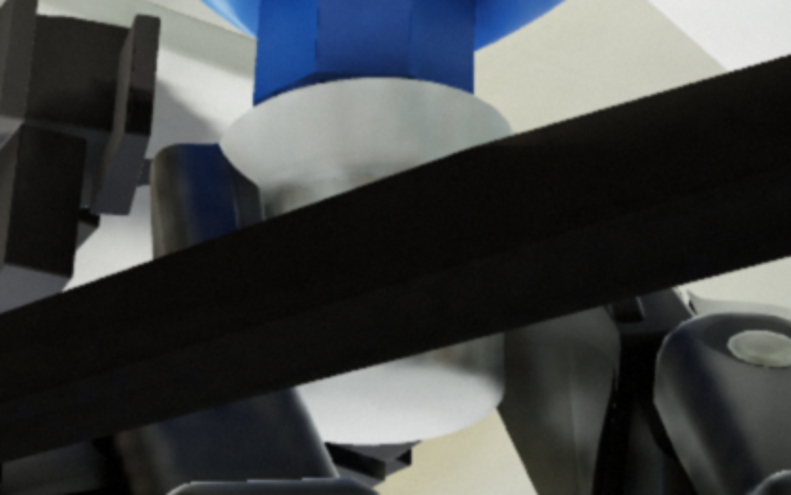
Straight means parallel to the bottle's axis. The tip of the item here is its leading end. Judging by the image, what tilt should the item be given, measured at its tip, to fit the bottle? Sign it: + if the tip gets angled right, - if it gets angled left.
6.5°
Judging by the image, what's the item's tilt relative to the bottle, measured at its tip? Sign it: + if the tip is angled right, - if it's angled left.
-6.5°
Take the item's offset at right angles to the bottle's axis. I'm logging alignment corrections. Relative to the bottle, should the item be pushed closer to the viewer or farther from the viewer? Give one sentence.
It should be pushed farther from the viewer.
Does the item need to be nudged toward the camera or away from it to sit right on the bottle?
Away from it
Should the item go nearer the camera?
No
